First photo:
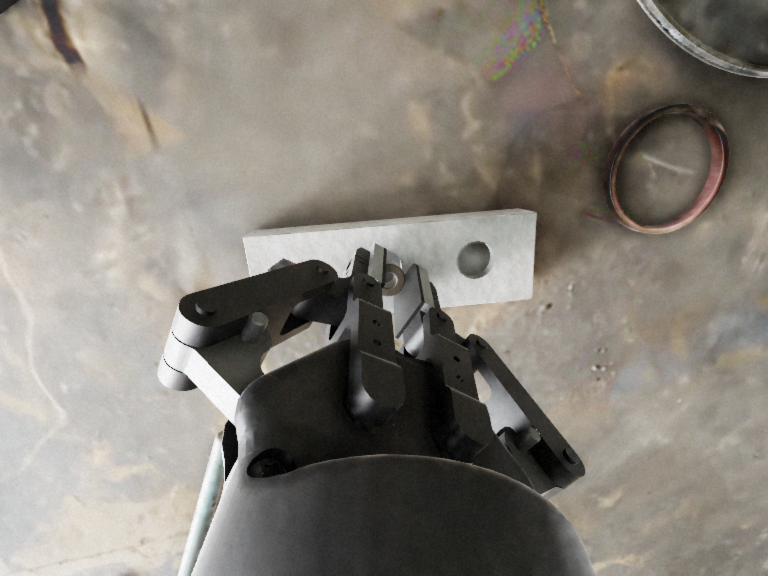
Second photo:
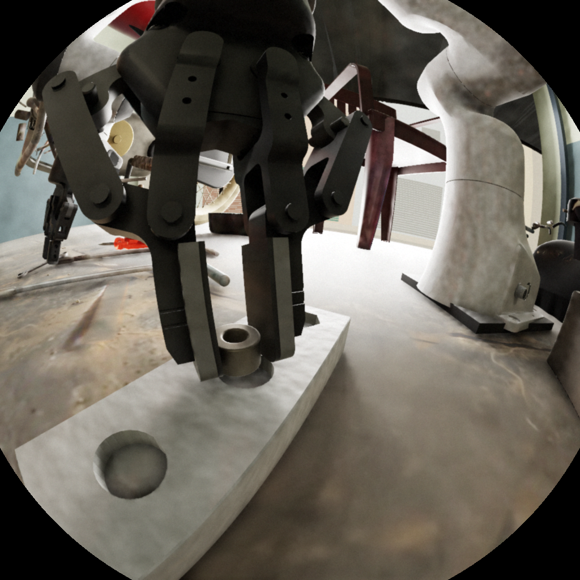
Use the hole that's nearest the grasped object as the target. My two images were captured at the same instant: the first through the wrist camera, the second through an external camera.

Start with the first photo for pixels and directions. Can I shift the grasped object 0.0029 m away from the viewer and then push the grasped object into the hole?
Not yet. That move goes the wrong way. Shift the grasped object 0.0029 m toward the viewer. Then push it straight in.
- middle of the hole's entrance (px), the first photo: (382, 268)
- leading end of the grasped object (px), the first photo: (385, 274)
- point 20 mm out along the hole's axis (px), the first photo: (385, 279)
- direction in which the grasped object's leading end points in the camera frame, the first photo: [-0.12, -0.30, 0.95]
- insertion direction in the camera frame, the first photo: [-0.08, -0.29, 0.95]
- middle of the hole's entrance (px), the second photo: (245, 368)
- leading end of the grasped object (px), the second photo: (236, 361)
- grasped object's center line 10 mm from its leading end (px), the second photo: (234, 337)
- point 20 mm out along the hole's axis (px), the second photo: (244, 318)
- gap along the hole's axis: 0.0029 m
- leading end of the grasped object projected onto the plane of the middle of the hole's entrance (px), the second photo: (236, 367)
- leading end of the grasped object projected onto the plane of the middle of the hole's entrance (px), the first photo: (385, 273)
